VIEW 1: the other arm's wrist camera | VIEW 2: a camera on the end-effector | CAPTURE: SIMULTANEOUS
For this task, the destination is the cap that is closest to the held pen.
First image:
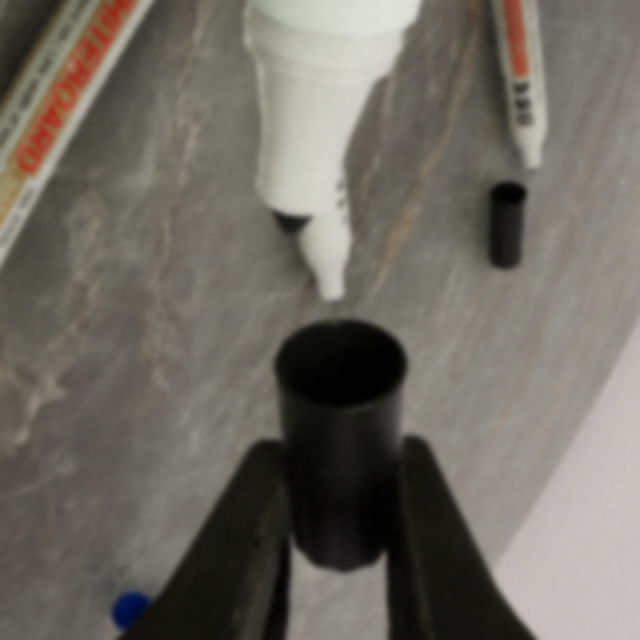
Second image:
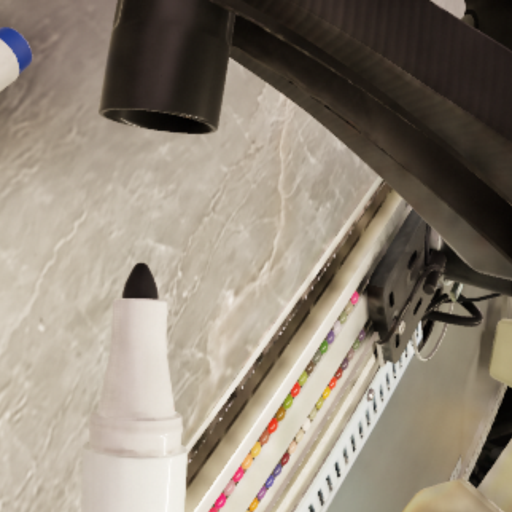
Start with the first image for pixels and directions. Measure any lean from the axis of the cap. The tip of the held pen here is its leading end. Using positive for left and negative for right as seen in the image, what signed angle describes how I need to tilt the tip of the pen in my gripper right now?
-9.8°

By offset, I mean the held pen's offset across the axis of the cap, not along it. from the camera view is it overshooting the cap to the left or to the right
to the left

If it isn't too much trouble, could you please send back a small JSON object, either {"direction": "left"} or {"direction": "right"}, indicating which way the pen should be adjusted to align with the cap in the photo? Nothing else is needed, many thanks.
{"direction": "right"}

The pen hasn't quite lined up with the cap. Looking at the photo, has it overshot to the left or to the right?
It has overshot to the left.

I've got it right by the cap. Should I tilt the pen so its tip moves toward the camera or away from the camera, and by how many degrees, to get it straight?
Tip toward the camera, 6.6°

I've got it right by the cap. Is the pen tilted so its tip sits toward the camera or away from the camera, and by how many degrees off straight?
Tip away from the camera, 6.6°
